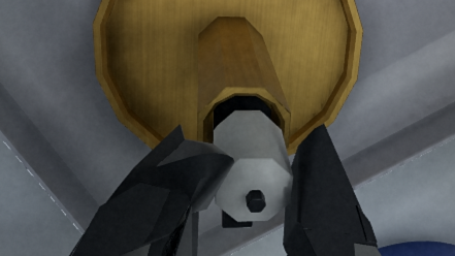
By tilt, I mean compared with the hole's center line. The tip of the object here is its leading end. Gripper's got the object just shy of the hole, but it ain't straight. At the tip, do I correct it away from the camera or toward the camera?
Away
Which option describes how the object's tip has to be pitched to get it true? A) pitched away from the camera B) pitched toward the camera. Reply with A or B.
A
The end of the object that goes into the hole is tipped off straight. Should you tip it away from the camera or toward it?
away
